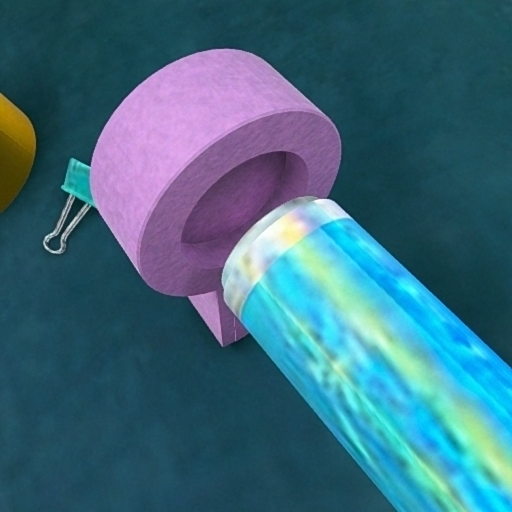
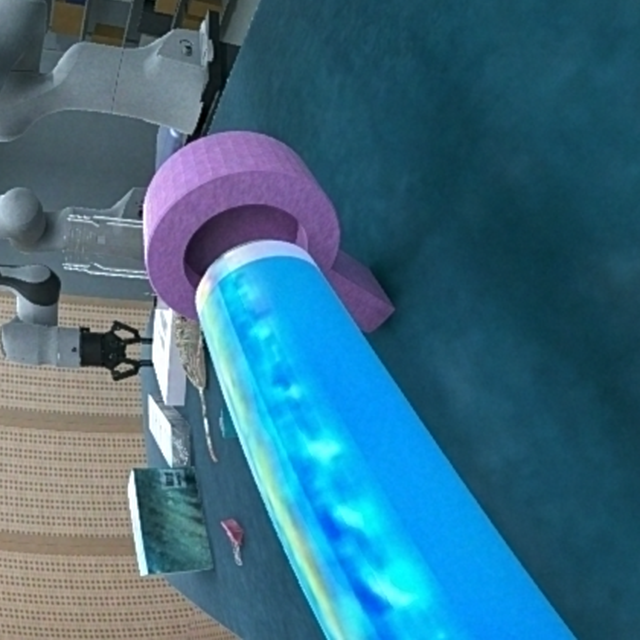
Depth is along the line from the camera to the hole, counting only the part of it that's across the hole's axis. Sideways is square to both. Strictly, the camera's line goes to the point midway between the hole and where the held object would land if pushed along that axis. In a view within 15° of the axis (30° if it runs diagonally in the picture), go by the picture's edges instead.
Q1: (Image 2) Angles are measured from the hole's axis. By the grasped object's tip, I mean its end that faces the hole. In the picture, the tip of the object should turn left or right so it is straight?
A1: right
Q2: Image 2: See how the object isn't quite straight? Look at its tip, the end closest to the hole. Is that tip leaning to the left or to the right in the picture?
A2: Left
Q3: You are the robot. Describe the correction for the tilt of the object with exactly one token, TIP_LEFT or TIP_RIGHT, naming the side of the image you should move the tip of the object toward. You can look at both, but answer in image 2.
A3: TIP_RIGHT
